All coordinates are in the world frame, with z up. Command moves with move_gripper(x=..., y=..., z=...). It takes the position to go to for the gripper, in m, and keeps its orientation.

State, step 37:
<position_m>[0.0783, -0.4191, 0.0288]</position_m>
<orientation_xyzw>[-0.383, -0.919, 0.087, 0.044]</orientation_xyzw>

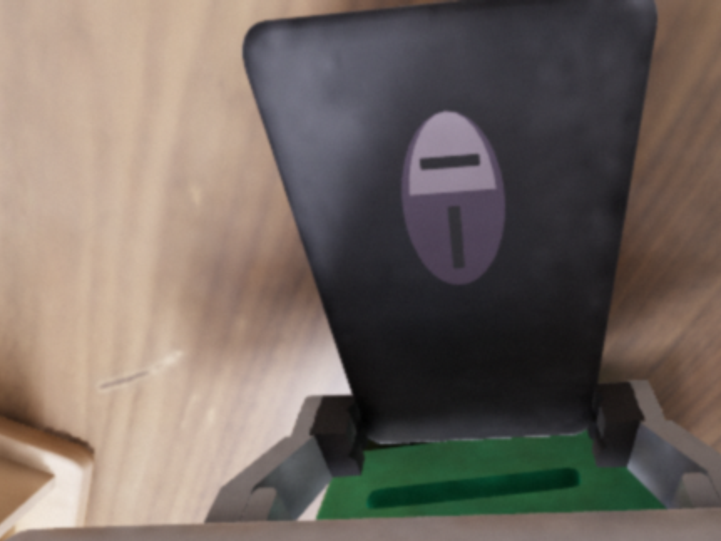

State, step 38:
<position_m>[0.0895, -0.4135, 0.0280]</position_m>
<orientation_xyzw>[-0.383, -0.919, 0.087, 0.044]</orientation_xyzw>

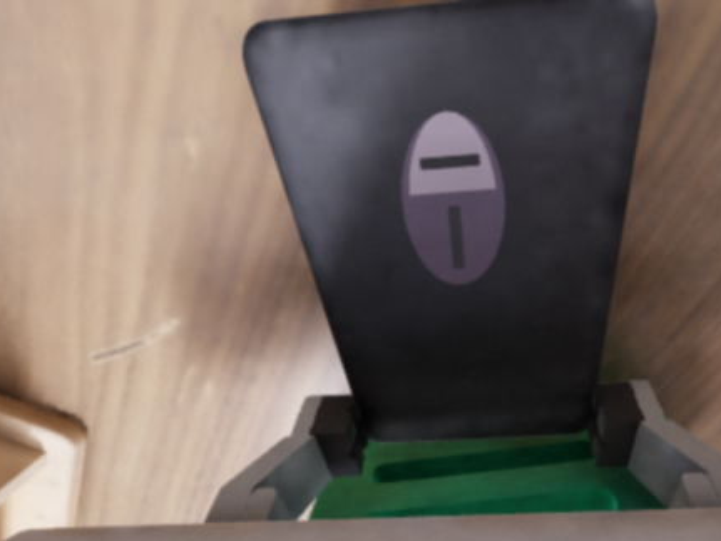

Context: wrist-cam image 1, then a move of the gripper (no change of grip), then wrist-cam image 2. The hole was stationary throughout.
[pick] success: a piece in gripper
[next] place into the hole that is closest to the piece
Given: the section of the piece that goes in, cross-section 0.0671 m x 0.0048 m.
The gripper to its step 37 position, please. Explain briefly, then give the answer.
Now at [0.0895, -0.4135, 0.0280]
Move by [-0.0112, -0.0056, 0.0008]
x: 0.0895 - 0.0112 = 0.0783
y: -0.4135 - 0.0056 = -0.4191
z: 0.0280 + 0.0008 = 0.0288
Answer: move_gripper(x=0.0783, y=-0.4191, z=0.0288)
